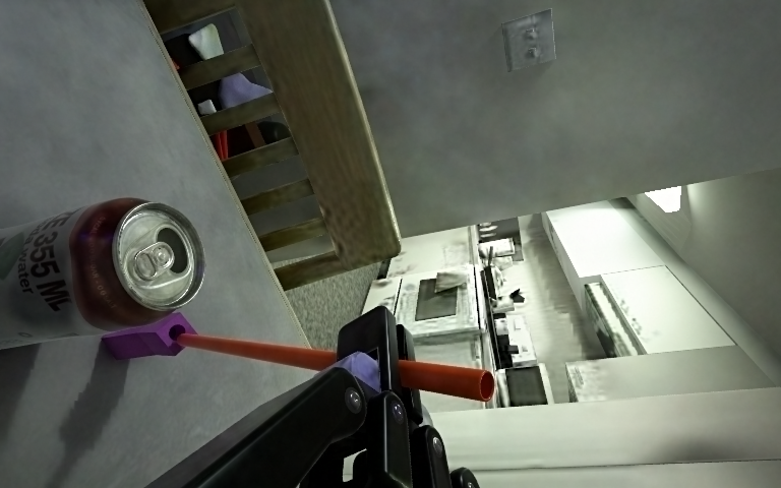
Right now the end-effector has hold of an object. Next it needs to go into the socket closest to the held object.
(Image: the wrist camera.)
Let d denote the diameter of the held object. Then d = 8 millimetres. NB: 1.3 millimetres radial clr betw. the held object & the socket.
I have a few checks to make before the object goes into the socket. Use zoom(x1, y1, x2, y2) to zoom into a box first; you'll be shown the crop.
zoom(120, 280, 230, 390)
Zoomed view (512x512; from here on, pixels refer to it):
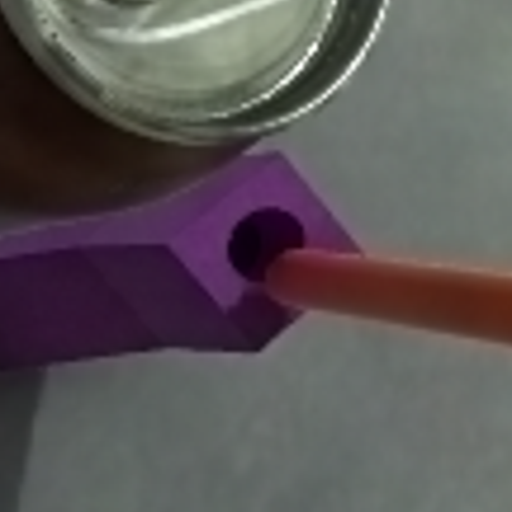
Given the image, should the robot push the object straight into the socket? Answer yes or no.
No. Tilt the object's tail end 3.0 deg up in the image and 5.0 deg away from the camera, pivoting on its leading end. Move the object 4.5 mm up in the image and 2.4 mm toward the camera. Then slide it straight in.
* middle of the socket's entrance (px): x=267, y=245
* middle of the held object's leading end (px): x=294, y=277
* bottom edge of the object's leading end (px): x=291, y=305
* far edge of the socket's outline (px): x=305, y=244
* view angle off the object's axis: 18.8 deg
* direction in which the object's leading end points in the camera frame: [-0.71, 0.11, 0.69]
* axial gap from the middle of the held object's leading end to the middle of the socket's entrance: 4.0 mm
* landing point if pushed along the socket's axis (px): x=281, y=277
